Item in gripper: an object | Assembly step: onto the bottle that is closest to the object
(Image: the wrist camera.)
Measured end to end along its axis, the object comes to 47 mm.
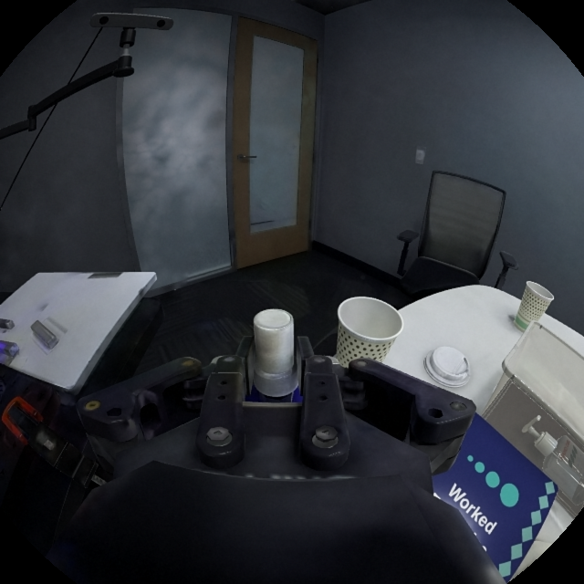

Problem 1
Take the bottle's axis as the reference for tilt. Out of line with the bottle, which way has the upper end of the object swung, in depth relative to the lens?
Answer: Away from the lens
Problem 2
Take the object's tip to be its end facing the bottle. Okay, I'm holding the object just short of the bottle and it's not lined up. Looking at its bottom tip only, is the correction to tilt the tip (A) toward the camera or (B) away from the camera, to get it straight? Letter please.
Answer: B
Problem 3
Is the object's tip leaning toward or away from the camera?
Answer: It's leaning toward the camera.
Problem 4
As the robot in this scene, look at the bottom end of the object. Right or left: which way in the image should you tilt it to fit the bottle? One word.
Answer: left
